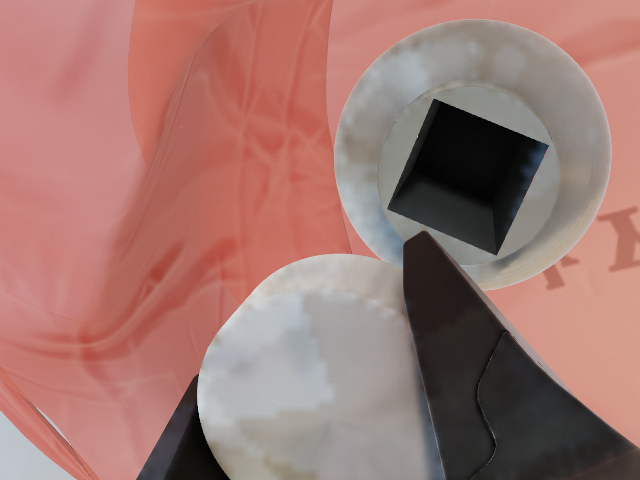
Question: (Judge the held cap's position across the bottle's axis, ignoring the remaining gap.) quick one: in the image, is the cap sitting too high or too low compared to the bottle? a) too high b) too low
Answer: b

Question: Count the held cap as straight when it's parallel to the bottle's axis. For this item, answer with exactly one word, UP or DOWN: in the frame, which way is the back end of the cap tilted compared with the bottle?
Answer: DOWN

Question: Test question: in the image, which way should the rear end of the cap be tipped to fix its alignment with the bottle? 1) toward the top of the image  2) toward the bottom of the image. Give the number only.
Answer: 1

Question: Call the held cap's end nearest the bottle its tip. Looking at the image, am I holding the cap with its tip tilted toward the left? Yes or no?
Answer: No

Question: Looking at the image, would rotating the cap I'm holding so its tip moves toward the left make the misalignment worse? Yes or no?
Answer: No

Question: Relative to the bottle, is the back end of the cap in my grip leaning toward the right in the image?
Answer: No

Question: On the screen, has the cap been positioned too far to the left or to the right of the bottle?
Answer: It has been positioned too far to the left.

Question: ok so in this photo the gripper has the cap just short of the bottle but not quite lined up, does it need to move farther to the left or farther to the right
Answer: farther to the right

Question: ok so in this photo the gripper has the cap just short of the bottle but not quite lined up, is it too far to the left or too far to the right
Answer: too far to the left
